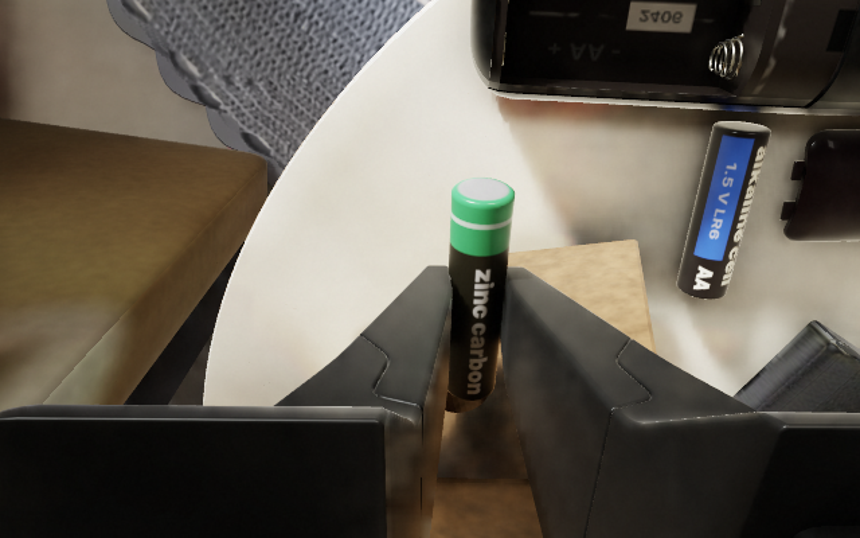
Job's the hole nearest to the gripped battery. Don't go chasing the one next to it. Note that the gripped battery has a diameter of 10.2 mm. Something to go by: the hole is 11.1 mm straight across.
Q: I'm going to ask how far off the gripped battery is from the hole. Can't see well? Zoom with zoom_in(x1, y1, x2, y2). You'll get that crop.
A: zoom_in(360, 210, 590, 440)
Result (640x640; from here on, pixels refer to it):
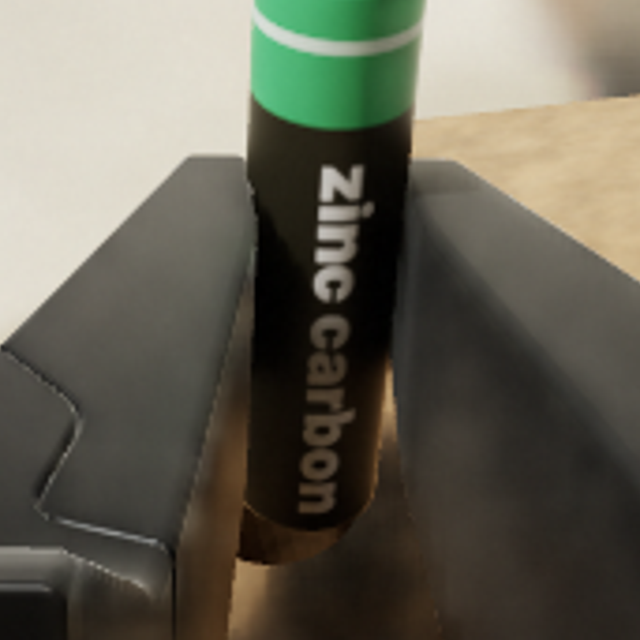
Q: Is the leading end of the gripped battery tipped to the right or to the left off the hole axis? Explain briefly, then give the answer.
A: Leading end at [303, 494]
30 mm back along its center line: [328, 148]
If it were straight, that would be at [210, 131]
The difference has a component of 107.8 px to the right
At about 15.69 px/mm, that's 107.8 / 15.69 = 6.9 mm
Its back end leans asin(6.9 / 30) = 13° that way, so its leading end points to the left
So: left
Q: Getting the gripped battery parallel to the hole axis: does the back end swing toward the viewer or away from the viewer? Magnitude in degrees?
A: away, 9°
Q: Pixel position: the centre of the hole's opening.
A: [284, 513]
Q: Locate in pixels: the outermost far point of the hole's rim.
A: [273, 469]
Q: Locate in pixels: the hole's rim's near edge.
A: [296, 561]
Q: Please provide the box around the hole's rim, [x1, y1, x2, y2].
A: [212, 466, 358, 565]
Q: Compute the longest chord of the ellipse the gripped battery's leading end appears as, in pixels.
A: 138 px
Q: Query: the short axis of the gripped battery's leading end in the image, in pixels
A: 98 px
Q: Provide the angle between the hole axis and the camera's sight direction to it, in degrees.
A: 52°
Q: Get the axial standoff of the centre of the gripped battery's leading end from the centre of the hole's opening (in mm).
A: 3.0 mm
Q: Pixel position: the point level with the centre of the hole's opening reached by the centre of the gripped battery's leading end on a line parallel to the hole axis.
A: [311, 526]
